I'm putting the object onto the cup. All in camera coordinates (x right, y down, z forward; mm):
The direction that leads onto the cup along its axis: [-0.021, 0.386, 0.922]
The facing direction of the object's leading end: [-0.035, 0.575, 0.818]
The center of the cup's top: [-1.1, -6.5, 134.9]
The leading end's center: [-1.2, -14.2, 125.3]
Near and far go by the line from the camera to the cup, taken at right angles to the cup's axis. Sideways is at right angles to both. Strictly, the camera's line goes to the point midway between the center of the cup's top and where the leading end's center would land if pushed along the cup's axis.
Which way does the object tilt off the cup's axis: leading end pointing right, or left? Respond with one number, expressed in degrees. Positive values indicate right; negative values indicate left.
-1
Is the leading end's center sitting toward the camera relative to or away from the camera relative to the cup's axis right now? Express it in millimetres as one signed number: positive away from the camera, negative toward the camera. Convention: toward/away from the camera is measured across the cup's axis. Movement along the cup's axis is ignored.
3.4
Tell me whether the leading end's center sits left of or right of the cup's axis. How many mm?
left, 0.5 mm
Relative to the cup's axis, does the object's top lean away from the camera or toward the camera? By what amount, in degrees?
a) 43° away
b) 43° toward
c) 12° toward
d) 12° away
d
